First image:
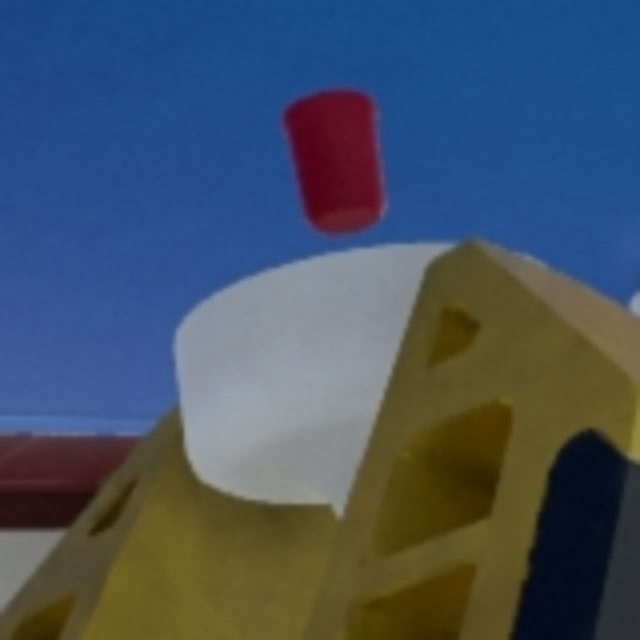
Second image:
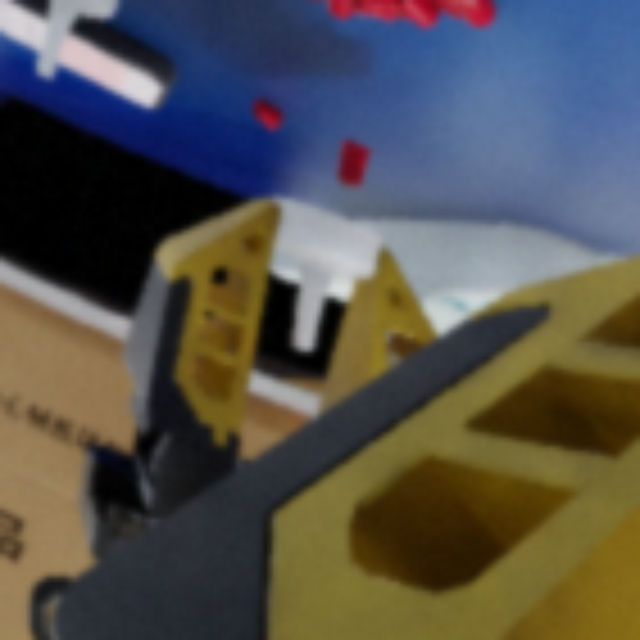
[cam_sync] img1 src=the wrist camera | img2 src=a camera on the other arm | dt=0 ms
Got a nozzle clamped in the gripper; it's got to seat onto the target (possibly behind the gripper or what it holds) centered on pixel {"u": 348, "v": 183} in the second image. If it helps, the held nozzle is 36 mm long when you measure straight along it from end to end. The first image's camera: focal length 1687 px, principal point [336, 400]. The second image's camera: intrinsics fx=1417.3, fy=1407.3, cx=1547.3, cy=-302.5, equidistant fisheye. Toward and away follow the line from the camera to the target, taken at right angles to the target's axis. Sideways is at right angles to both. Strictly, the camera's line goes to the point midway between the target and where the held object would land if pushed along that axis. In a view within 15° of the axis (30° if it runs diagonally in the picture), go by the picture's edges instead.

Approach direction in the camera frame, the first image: [-0.15, -0.95, 0.27]
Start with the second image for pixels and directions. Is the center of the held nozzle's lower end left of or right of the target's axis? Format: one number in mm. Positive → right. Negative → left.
-4.1
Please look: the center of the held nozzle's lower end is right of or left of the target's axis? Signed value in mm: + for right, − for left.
-4.1
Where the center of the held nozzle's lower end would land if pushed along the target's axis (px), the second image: [334, 179]
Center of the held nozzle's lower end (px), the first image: [368, 321]
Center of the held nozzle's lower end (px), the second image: [326, 218]
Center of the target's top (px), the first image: [347, 221]
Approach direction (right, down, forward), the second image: [-0.08, -0.81, 0.58]
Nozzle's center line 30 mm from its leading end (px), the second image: [305, 327]
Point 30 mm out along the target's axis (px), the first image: [402, 560]
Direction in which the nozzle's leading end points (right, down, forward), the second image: [-0.05, -0.82, 0.58]
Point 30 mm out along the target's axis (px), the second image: [328, 292]
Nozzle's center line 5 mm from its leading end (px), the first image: [377, 378]
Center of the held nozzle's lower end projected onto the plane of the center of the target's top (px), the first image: [349, 201]
